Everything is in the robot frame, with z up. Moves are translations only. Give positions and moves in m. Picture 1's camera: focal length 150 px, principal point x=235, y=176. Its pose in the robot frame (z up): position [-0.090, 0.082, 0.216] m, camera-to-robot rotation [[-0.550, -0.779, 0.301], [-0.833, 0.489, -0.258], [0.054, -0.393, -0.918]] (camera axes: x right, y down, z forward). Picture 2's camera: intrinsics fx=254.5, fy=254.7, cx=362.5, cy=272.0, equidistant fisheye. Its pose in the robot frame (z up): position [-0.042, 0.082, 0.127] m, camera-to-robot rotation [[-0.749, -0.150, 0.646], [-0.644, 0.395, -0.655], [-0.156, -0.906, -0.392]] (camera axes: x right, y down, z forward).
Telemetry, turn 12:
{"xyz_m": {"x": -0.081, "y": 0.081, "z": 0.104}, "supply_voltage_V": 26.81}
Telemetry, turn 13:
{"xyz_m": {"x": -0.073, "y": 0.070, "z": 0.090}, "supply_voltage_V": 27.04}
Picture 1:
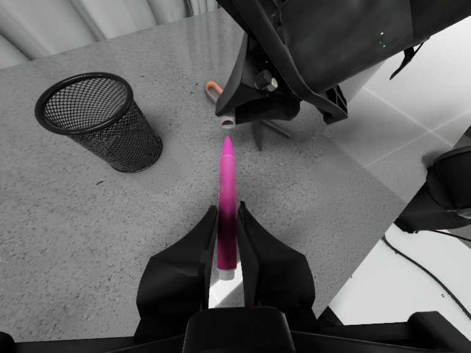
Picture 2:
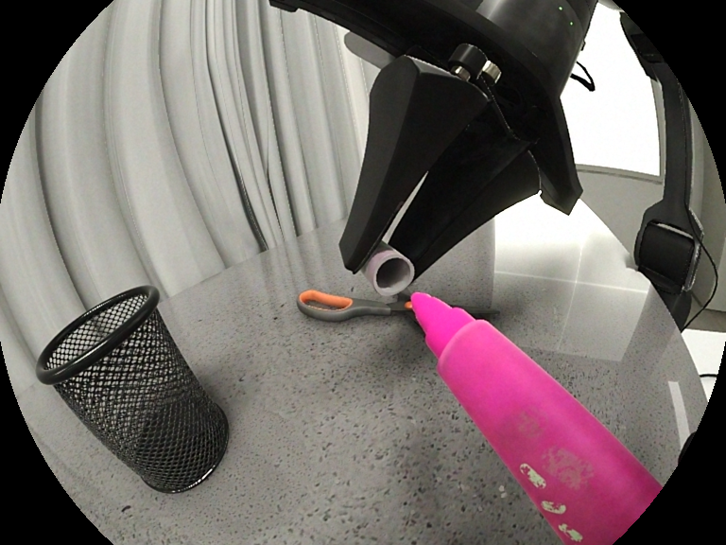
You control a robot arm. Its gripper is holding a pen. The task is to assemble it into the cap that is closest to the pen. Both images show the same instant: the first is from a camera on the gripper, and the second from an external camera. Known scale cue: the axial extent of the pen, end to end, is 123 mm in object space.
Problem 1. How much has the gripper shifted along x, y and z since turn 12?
{"x": 0.008, "y": -0.011, "z": -0.014}

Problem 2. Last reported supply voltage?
27.04 V

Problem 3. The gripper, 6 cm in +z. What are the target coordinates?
{"x": -0.073, "y": 0.070, "z": 0.150}
